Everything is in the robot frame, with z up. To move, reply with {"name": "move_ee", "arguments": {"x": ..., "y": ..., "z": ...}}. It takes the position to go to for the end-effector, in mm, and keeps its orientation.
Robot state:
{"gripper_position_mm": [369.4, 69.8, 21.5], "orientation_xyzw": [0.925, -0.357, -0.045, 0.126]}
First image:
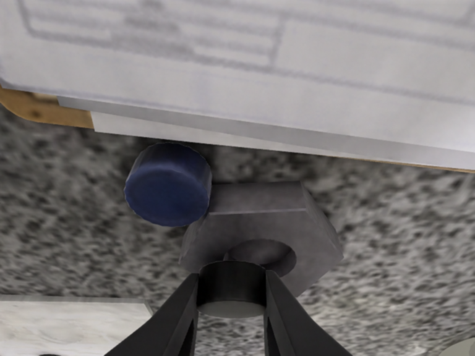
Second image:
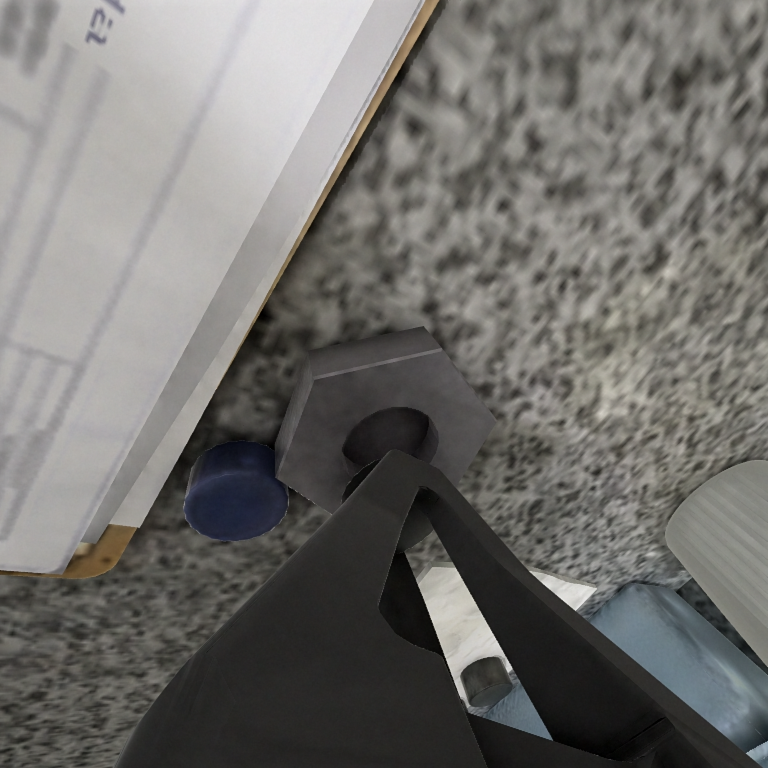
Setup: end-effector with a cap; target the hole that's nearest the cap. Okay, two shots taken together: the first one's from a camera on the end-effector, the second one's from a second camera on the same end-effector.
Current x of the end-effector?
369.4 mm
